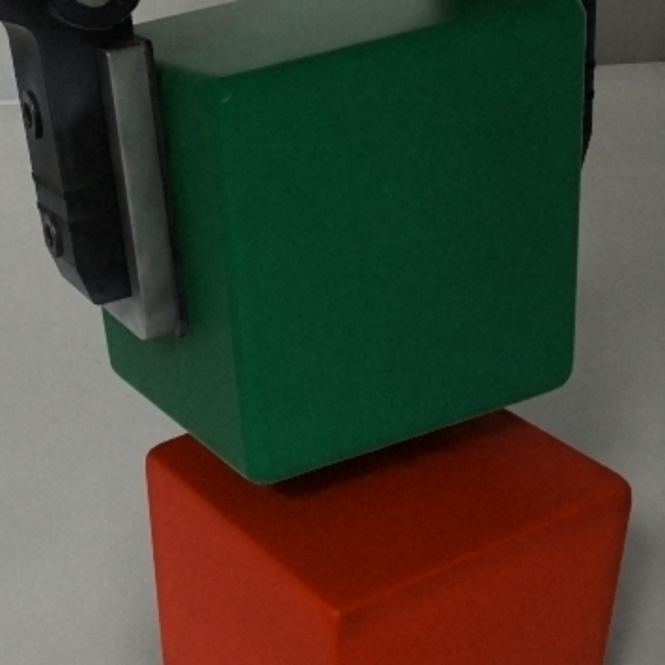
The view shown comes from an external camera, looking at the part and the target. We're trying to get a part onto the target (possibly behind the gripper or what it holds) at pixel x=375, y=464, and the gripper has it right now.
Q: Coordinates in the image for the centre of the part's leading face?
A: (325, 381)

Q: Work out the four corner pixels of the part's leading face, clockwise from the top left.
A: (108, 375), (378, 295), (579, 389), (255, 494)

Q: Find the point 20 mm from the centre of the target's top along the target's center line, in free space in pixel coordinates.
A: (379, 336)

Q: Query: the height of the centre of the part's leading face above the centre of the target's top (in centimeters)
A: 0.64 cm

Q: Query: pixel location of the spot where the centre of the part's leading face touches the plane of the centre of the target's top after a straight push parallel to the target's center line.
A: (325, 419)

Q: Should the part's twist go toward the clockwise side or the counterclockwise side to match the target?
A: counterclockwise

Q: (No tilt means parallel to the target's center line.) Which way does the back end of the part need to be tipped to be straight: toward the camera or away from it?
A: The back end needs to be tipped toward the camera.

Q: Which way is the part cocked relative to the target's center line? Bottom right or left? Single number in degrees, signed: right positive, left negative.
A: 3

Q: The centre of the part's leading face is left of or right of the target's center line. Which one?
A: left

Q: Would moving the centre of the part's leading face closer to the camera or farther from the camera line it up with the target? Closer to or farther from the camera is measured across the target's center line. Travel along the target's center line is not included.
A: closer
